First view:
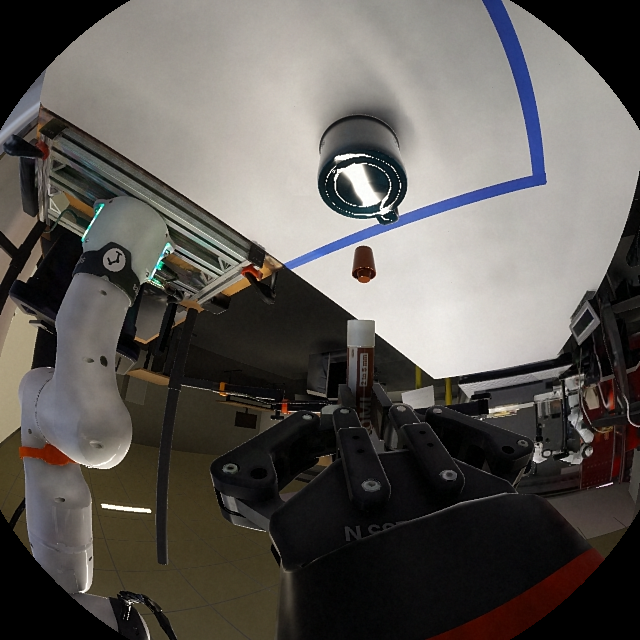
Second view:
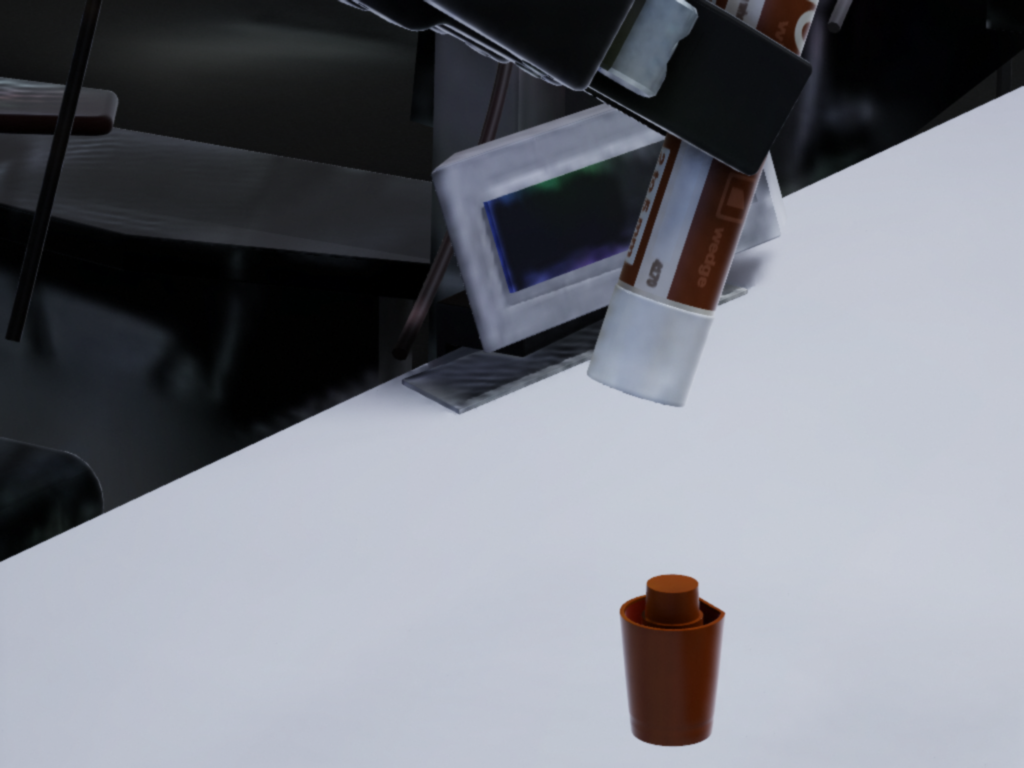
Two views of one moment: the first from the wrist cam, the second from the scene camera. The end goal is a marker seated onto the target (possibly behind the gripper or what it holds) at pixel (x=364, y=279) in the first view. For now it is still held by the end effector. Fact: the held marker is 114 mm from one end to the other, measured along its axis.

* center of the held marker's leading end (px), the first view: (361, 320)
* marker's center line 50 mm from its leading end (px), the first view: (359, 397)
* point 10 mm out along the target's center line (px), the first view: (364, 291)
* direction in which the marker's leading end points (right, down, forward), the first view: [0.02, -1.00, 0.07]
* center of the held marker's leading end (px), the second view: (635, 390)
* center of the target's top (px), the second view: (672, 583)
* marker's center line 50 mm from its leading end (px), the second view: (727, 112)
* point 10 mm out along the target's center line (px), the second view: (672, 529)
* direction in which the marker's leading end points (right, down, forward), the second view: [-0.31, 0.94, 0.12]
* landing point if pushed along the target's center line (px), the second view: (634, 596)
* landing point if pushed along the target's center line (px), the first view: (361, 272)
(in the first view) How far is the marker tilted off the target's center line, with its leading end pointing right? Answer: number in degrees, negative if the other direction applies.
0
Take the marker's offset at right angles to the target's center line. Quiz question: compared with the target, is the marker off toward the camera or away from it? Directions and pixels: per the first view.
Toward it
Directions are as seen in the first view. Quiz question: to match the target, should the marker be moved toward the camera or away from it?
Away from it
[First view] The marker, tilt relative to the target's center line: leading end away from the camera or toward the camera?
toward
